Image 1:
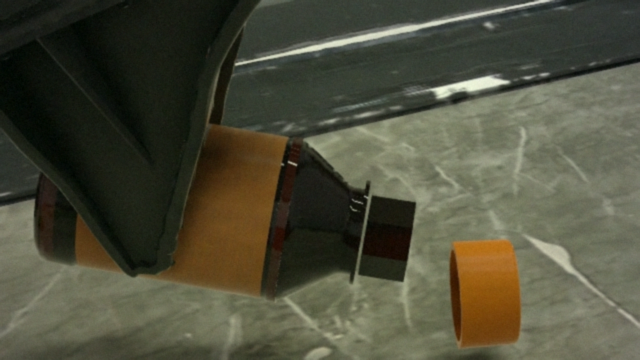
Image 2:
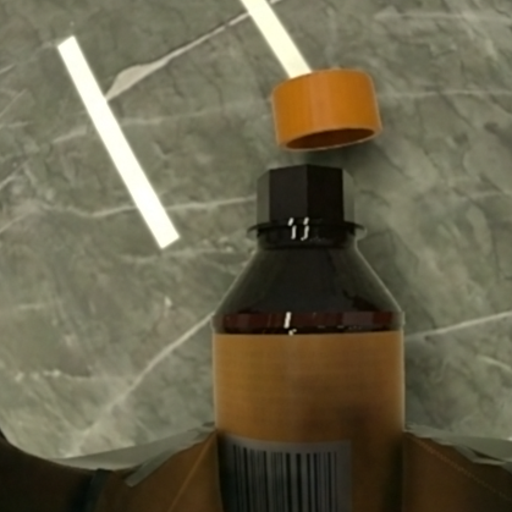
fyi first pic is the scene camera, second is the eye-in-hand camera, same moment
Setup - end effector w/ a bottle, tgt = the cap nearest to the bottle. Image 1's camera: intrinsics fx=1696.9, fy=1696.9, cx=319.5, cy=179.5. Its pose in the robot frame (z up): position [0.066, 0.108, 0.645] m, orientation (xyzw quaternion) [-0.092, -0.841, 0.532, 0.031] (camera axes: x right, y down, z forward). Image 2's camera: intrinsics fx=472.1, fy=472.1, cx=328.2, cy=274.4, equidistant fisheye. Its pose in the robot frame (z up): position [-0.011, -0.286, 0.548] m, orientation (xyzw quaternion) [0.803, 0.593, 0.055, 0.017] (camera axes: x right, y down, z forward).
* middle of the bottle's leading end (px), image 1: (410, 240)
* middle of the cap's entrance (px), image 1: (455, 295)
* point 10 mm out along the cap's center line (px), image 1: (417, 297)
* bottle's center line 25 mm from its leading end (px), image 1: (317, 224)
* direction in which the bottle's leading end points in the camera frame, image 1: [0.98, 0.17, -0.02]
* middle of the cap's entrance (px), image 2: (330, 139)
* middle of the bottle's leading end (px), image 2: (305, 178)
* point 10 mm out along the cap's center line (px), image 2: (335, 175)
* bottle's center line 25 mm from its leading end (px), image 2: (306, 282)
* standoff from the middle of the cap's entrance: 0.0109 m
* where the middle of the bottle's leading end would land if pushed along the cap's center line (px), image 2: (298, 134)
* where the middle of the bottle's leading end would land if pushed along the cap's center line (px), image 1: (451, 238)
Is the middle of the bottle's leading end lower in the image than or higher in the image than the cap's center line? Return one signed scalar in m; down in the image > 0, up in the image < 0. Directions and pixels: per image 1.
-0.0151
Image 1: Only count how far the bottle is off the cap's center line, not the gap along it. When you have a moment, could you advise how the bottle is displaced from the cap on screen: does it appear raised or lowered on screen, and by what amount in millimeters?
Raised, 15.1 mm
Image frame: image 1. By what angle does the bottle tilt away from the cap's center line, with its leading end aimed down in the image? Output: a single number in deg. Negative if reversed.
14
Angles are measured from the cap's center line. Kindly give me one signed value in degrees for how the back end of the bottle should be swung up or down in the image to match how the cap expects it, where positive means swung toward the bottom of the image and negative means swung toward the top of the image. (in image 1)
+14°
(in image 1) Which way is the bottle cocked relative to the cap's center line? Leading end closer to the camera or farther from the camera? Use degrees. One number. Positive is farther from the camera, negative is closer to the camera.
-2
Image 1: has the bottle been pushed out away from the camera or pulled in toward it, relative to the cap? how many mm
pushed out away from the camera, 1.5 mm
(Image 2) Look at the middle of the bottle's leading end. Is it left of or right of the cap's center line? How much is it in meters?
0.0077 m left
